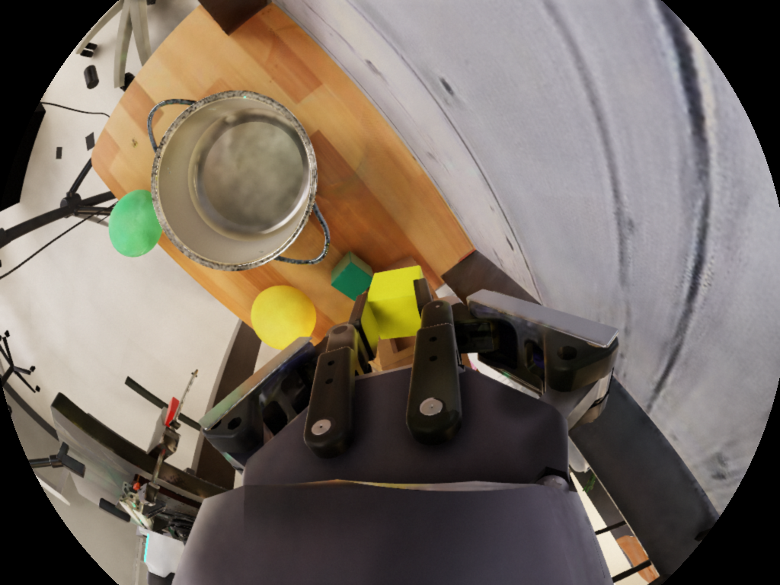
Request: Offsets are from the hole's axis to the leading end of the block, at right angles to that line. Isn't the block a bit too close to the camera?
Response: Yes

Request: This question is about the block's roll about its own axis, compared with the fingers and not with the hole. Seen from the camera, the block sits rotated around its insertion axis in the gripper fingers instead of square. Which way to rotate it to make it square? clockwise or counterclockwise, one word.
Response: counterclockwise

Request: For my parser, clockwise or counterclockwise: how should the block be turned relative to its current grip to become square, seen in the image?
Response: counterclockwise

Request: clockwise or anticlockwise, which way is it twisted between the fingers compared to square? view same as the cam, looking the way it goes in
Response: clockwise

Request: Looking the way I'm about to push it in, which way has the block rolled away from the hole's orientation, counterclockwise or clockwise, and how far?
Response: Clockwise, 18°.

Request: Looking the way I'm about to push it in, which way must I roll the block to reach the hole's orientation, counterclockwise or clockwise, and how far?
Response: Counterclockwise, 18°.

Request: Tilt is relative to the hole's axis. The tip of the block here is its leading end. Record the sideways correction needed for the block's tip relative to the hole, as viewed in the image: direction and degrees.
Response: Right, 7°

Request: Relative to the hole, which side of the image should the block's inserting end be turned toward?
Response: Right
